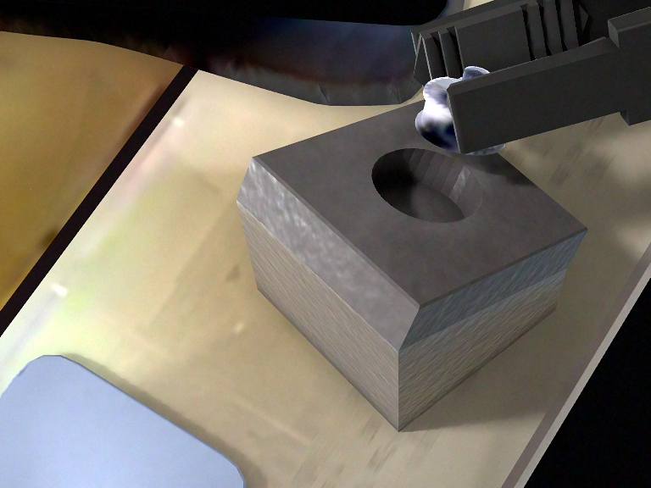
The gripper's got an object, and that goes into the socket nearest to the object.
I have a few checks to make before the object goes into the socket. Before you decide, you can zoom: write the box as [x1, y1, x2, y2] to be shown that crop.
[290, 40, 580, 330]
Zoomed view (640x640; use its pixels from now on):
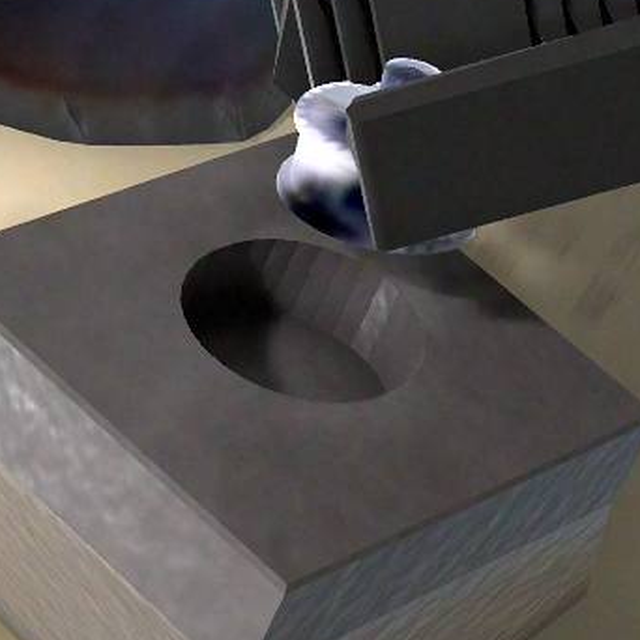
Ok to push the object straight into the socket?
No. Swing the object's rear end 6° to the right and 7° nearer to the camera, pivoting on its leading end. Move the object 1.8 mm to the left and 16.5 mm nearer to the camera. Then guide it straight in.
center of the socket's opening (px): (304, 318)
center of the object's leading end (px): (377, 202)
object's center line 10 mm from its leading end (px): (405, 120)
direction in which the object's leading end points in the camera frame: [-0.26, 0.83, 0.49]
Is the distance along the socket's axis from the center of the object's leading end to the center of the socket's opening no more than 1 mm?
no
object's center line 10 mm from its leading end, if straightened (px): (412, 128)
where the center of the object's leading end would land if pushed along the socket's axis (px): (355, 248)
